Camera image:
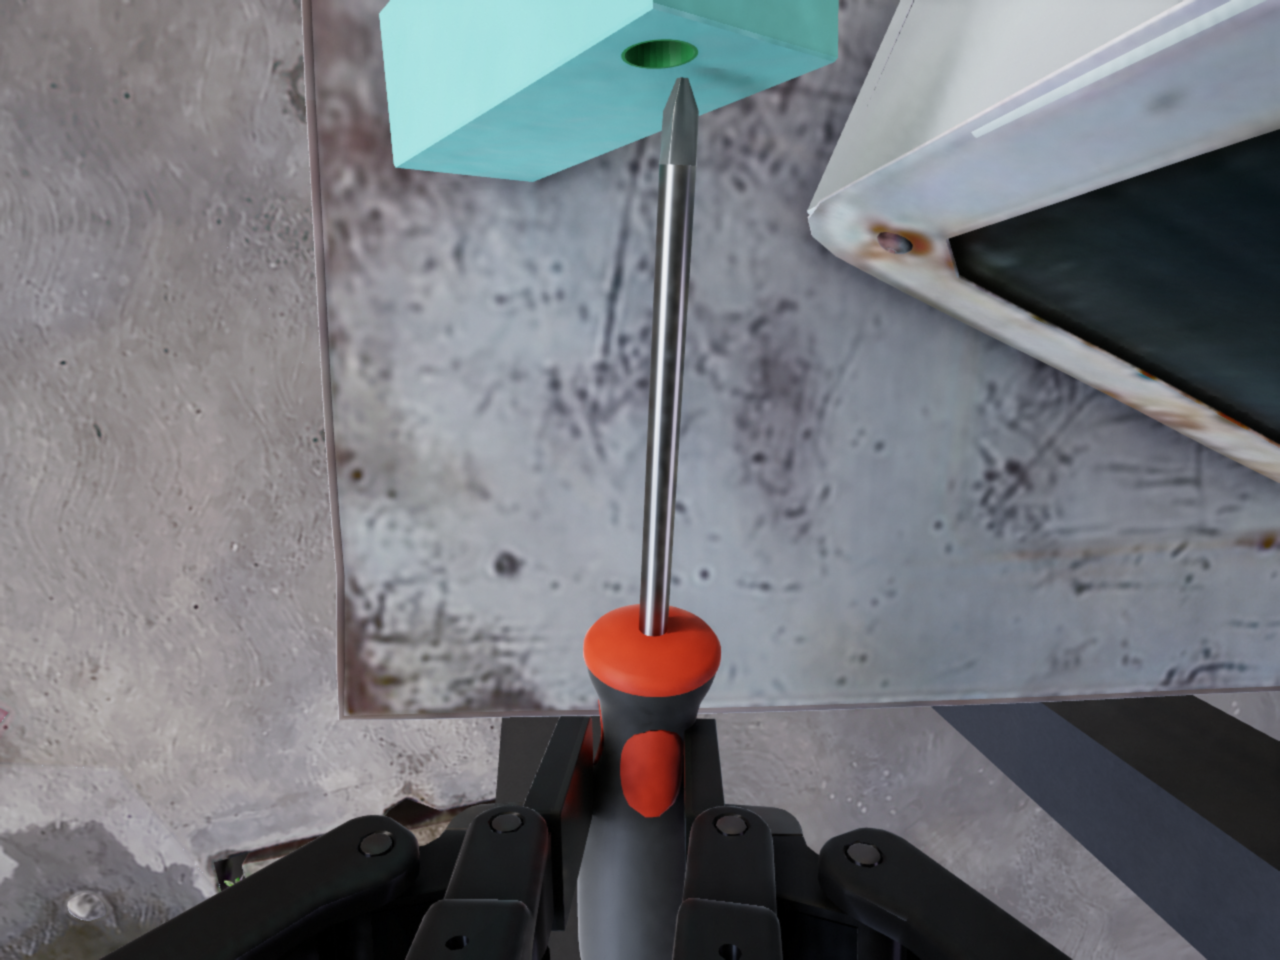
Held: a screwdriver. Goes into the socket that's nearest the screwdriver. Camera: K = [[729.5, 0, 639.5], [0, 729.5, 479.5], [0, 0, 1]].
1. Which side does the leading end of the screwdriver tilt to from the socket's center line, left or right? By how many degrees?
right, 5°
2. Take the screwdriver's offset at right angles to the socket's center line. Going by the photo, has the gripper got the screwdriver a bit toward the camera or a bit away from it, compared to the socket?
A bit away from the camera, 3.1 mm.
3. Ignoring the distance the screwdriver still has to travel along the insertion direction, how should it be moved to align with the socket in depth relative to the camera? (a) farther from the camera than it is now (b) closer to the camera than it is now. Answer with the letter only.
b
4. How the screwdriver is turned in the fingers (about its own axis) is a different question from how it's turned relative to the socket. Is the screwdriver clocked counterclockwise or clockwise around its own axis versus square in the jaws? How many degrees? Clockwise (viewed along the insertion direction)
clockwise, 25°
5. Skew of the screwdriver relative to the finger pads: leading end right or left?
right
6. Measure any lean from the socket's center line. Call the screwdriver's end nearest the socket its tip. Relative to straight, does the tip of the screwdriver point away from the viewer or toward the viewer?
toward
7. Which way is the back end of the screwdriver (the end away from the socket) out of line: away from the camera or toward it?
Away from the camera
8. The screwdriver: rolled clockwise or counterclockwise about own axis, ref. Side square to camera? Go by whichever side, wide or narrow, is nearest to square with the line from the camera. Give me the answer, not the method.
clockwise
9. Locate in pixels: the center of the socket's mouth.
(659, 54)
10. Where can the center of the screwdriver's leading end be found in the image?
(682, 77)
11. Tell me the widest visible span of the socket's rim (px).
70 px
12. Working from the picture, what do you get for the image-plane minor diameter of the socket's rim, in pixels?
26 px
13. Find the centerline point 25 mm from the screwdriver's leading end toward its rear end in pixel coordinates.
(673, 252)
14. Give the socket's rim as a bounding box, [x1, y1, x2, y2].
[624, 40, 694, 67]
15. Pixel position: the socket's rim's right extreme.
(694, 52)
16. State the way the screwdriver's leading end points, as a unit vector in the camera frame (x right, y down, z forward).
[0.04, -0.93, -0.38]
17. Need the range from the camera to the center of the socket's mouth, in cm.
12.2 cm
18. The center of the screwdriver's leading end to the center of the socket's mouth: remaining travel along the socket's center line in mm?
2.3 mm
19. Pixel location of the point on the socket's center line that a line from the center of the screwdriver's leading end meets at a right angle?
(660, 71)
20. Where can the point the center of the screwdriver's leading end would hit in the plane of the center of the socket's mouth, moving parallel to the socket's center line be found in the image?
(682, 61)
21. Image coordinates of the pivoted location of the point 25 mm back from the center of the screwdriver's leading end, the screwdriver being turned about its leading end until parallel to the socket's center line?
(687, 252)
